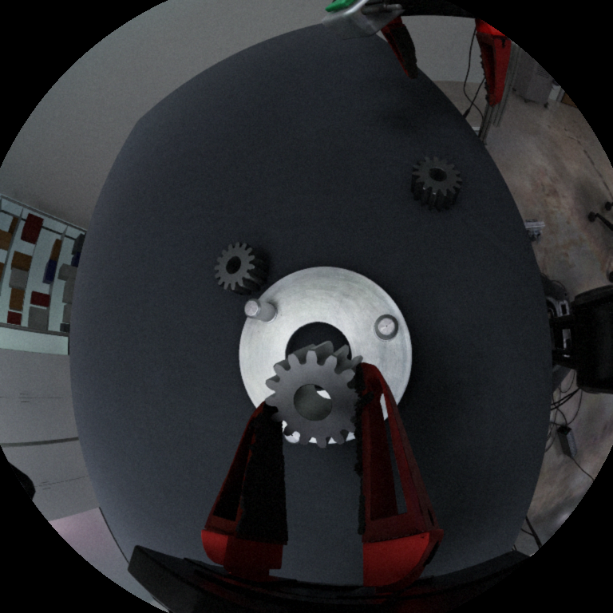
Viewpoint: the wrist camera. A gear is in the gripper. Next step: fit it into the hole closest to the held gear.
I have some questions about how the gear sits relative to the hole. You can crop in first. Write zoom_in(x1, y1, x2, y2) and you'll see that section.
zoom_in(250, 280, 480, 510)
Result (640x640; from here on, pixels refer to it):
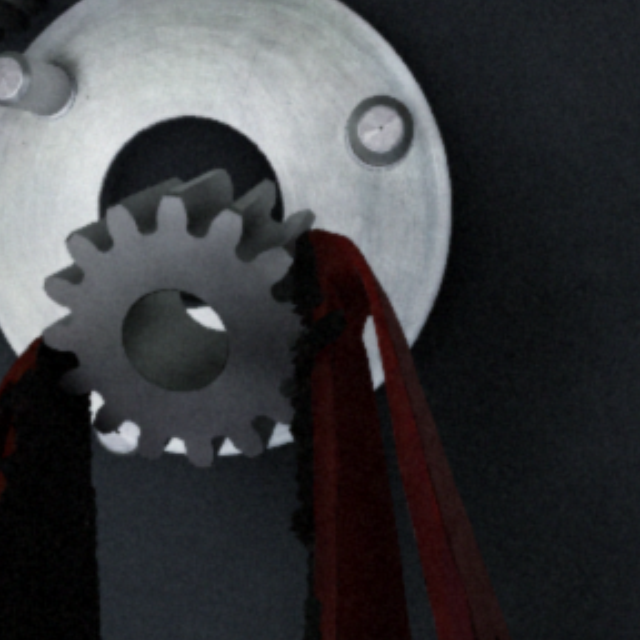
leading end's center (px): [221, 289]
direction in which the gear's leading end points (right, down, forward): [0.35, 0.02, 0.94]
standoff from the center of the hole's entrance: 55.1 mm
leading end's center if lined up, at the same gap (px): [103, 225]
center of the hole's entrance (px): [186, 212]
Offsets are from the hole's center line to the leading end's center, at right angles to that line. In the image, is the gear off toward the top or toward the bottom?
Bottom
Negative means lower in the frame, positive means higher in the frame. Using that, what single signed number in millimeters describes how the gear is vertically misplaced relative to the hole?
-10.7 mm
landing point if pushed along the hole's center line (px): [269, 254]
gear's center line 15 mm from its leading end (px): [195, 317]
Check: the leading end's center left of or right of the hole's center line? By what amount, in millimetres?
22.0 mm right
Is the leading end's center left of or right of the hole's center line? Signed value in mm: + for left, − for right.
-22.0
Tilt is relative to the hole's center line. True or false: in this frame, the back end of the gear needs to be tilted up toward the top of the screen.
True
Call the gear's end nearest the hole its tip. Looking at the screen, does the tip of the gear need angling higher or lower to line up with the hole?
Lower
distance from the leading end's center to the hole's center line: 24.5 mm
